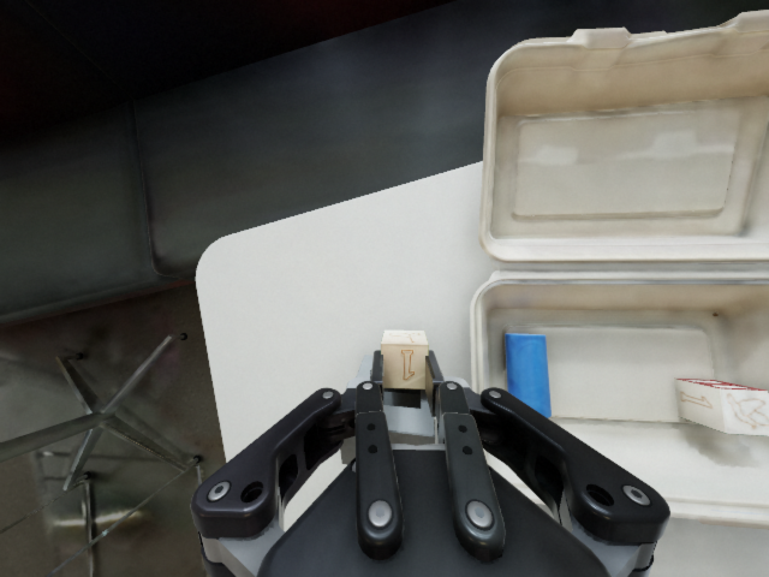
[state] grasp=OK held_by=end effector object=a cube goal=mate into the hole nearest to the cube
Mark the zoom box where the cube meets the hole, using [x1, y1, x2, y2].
[330, 330, 460, 460]
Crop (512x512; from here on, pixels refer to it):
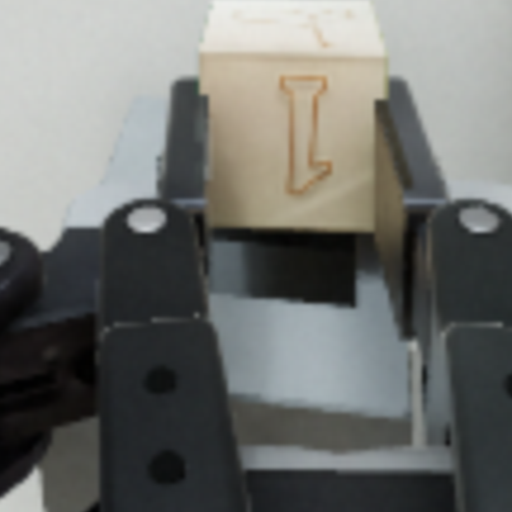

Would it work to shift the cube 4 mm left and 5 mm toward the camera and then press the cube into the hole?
No. Tilt the cube's back end 13 deg toward the camera, pivoting on its leading end. Twist it 4 deg clockwise, as seen from its back end. Then make that move, and guide it straight in.

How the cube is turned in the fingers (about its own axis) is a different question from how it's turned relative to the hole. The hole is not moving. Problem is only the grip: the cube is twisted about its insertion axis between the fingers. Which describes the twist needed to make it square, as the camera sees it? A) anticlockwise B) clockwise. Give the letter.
A

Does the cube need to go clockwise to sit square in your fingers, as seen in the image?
No

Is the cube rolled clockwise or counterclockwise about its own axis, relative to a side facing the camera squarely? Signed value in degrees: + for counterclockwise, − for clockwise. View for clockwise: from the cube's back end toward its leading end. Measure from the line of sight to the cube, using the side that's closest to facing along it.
0

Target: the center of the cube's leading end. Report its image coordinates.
(291, 187)

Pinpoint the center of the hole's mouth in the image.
(268, 228)

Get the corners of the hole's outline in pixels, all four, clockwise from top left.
(196, 163), (359, 176), (357, 308), (164, 289)

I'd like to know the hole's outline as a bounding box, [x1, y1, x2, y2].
[164, 163, 359, 308]

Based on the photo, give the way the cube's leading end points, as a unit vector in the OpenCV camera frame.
[0.01, 0.99, 0.11]

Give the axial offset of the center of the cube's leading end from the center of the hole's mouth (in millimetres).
5

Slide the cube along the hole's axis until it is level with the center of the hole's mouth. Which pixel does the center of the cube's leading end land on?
(291, 211)
